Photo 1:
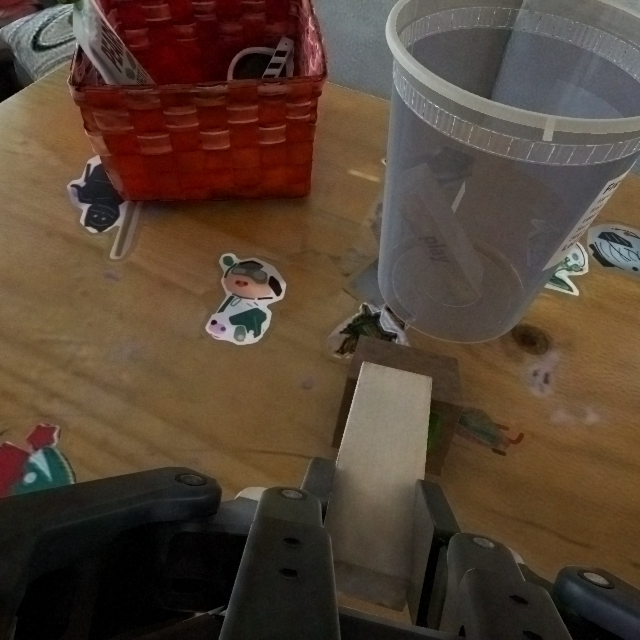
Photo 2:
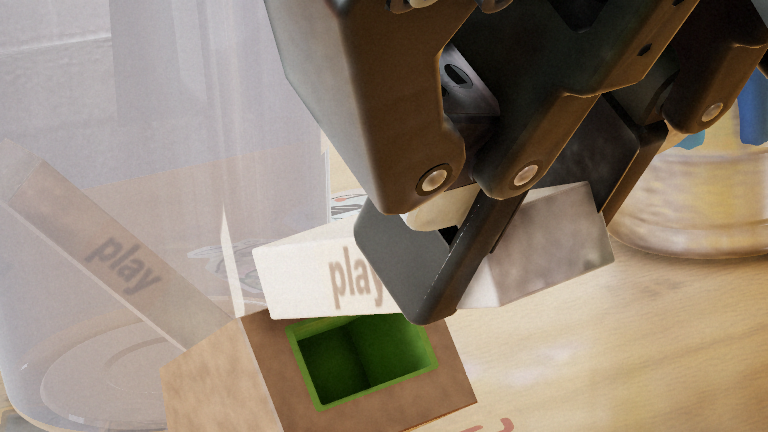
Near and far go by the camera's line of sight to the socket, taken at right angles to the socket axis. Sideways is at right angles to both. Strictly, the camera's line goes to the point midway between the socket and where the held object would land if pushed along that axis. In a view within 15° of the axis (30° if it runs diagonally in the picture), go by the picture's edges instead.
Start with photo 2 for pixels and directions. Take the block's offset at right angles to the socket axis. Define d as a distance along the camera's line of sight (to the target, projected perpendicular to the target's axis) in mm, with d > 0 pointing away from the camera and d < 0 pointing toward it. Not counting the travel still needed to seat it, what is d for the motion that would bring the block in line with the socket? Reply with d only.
3

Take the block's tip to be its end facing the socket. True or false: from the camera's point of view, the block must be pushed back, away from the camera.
True

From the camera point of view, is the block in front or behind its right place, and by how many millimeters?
In front, 3 mm

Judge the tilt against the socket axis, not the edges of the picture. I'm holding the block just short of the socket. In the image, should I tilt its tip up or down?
Down

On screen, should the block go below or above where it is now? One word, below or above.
below

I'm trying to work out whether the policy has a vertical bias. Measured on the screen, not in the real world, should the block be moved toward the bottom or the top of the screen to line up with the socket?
Bottom
